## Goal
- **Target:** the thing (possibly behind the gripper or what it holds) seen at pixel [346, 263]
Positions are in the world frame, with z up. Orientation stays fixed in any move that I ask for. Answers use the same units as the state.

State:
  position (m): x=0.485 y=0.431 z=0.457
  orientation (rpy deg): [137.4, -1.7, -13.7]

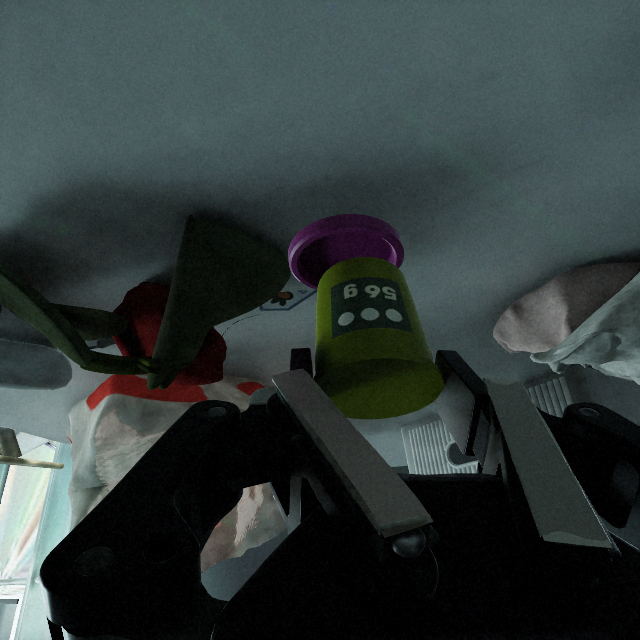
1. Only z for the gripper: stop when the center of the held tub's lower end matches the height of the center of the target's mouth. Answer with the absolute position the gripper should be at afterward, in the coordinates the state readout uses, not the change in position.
x=0.485 y=0.431 z=0.445
